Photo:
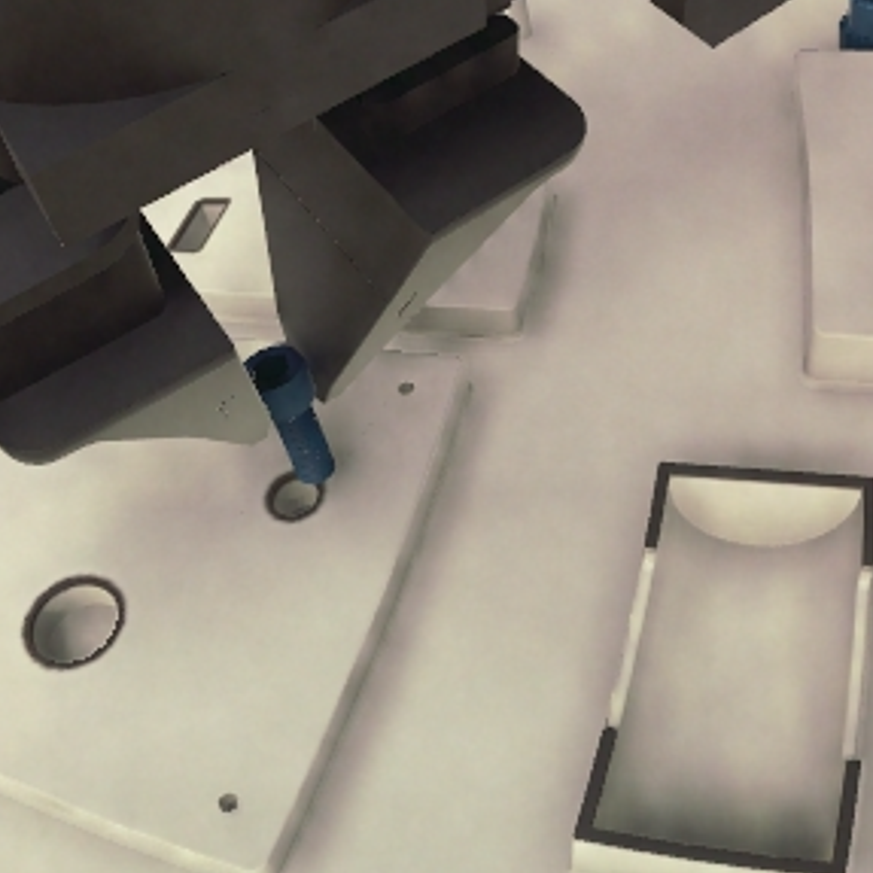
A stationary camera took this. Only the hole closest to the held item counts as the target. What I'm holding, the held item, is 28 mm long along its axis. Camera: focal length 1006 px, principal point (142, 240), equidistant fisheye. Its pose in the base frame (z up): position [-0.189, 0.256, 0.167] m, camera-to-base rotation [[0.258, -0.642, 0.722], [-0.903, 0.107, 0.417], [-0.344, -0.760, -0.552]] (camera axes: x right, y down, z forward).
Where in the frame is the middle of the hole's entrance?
(295, 495)
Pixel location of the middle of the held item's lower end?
(316, 469)
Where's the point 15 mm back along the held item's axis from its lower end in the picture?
(292, 417)
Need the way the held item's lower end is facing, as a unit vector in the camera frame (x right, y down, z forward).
[0.39, 0.79, 0.47]
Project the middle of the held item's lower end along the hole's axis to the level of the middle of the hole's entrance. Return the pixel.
(317, 473)
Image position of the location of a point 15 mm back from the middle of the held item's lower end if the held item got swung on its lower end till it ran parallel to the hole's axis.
(297, 420)
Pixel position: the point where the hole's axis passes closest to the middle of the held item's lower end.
(293, 492)
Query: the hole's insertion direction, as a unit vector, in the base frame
[0.00, 0.00, -1.00]
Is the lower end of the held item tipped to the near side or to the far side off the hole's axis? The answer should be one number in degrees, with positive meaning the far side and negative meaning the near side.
-5
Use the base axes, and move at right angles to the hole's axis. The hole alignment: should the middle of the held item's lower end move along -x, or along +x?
-x
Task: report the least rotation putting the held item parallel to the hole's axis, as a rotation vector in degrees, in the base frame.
[4, -4, 0]
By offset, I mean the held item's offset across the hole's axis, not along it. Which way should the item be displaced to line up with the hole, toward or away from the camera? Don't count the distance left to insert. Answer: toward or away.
toward
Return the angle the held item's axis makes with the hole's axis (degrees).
6°
